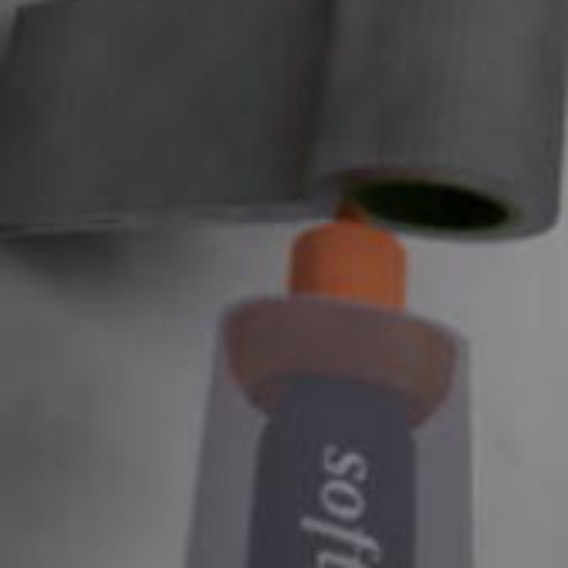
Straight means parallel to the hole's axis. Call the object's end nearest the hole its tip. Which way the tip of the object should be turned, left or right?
It should be turned to the right.

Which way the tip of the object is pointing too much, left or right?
It points too much to the left.

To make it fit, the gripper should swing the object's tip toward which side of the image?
Right

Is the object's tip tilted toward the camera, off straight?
No.

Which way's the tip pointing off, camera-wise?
Away from the camera.

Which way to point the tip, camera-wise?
Toward the camera.

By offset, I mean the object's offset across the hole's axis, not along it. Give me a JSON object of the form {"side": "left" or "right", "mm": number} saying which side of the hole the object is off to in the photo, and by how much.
{"side": "left", "mm": 8.3}
